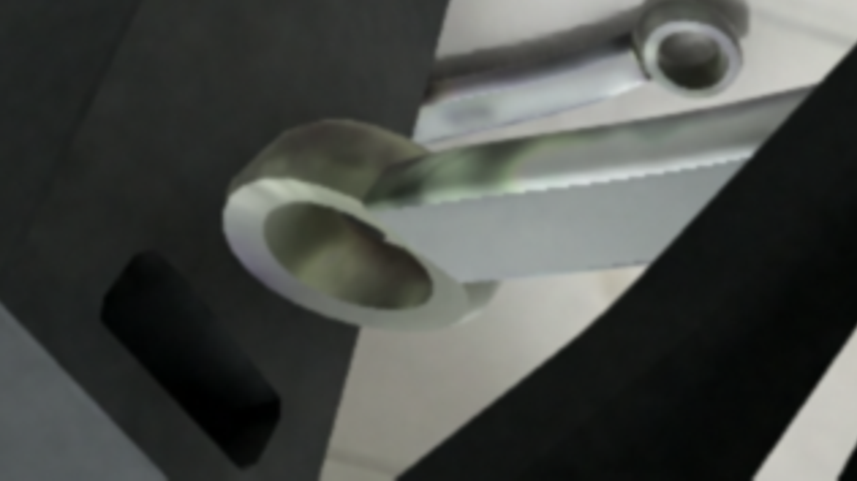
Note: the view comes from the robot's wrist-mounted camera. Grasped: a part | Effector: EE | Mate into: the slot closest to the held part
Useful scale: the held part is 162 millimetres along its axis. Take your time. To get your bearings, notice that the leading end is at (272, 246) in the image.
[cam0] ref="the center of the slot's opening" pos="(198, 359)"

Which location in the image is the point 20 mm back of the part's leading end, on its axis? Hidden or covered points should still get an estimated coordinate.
(443, 208)
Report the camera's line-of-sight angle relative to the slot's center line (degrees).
56
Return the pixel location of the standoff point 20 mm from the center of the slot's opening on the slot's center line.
(406, 316)
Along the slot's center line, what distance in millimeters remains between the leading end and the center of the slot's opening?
7.3 mm
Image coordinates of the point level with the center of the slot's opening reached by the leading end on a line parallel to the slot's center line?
(199, 262)
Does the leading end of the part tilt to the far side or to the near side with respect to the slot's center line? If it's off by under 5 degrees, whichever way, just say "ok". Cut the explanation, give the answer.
far side
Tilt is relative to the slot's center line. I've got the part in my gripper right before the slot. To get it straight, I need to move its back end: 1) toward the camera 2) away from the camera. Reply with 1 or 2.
2
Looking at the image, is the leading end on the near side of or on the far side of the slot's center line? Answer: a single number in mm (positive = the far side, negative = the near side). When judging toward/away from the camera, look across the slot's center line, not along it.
+2.3
